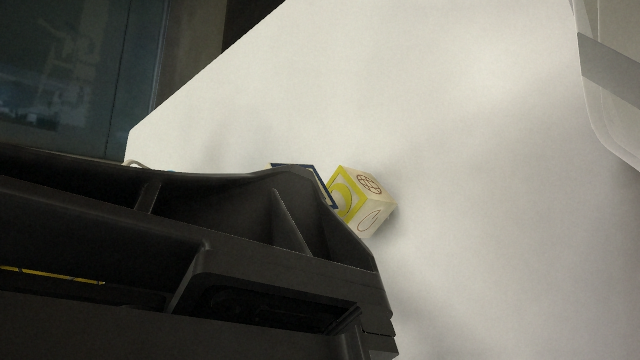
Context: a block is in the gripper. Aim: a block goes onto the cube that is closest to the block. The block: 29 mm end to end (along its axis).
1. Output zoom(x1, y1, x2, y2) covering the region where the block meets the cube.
zoom(230, 120, 390, 280)
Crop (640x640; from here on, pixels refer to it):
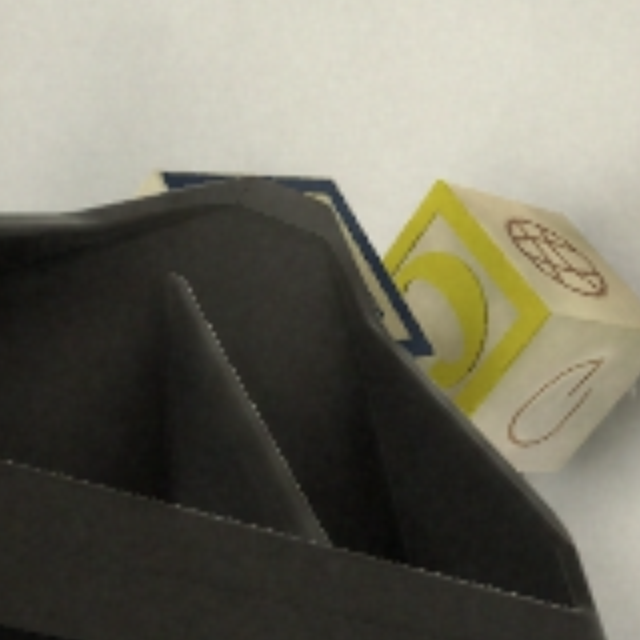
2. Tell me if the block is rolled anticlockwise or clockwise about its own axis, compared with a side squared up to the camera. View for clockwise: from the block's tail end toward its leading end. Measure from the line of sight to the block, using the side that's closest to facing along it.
Anticlockwise
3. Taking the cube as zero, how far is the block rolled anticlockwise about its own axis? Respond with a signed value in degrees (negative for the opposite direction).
-12
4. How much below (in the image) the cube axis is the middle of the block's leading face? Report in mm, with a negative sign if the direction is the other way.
+4
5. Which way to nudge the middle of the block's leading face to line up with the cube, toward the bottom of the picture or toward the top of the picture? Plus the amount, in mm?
Up, 4 mm
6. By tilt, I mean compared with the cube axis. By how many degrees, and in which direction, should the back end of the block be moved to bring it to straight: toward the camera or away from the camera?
5°, away from the camera
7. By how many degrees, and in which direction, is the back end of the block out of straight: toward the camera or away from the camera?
5°, toward the camera
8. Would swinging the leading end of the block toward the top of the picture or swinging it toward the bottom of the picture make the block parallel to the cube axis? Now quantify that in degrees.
Down, 9°
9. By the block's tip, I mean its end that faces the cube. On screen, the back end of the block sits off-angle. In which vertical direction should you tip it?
Up
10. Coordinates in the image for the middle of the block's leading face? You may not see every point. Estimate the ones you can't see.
(322, 330)
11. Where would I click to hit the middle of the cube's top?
(432, 320)
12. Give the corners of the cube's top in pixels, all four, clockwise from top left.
(438, 176), (549, 312), (425, 469), (333, 326)
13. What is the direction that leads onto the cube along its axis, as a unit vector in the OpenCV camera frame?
[0.73, 0.16, 0.67]
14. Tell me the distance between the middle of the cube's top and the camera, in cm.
17.3 cm
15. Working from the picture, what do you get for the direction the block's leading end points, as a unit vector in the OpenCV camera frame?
[0.68, -0.01, 0.73]
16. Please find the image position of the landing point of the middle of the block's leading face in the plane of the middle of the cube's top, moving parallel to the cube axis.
(422, 344)
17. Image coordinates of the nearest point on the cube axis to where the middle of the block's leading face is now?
(332, 303)
